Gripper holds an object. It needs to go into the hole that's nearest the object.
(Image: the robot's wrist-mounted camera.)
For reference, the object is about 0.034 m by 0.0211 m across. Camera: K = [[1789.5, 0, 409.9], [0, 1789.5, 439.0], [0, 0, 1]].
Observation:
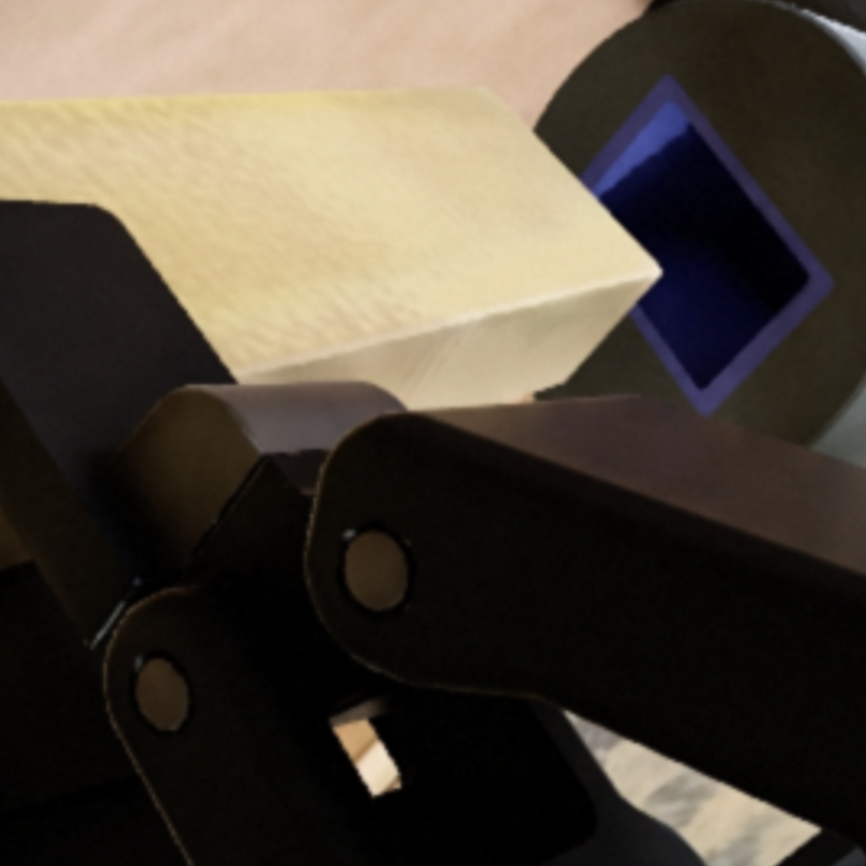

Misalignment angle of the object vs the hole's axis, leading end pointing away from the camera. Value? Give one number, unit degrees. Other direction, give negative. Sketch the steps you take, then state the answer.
Leading end at [525, 235]
50 mm back along its center line: [302, 274]
If it were straight, that would be at [228, 182]
The difference has a component of 73.5 px towards the camera
At about 6.12 px/mm, that's 73.5 / 6.12 = 12.0 mm
Its rear end leans asin(12.0 / 50) = 14° that way, so its leading end points away from the camera
=> 14
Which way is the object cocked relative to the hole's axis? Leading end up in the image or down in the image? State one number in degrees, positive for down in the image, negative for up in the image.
-9
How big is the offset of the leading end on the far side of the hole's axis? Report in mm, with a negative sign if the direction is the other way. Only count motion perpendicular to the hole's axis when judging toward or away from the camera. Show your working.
Leading end at [525, 235], hole at [685, 243]
Gap along the axis ≈ 29.2 mm
Pushed straight in, it lands at [659, 259]
Its miss has a component of 22.7 px away from the camera
Scale that way ≈ 5.8 px/mm
Offset = 22.7 / 5.8 = 3.9 mm
=> 3.9
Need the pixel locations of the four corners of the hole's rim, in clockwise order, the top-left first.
[670, 96], [812, 277], [701, 393], [572, 212]
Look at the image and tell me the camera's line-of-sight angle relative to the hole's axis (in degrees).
36
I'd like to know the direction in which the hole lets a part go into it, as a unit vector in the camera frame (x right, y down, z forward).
[0.69, 0.03, 0.72]
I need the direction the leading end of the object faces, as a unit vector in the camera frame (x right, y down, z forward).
[0.53, -0.18, 0.83]
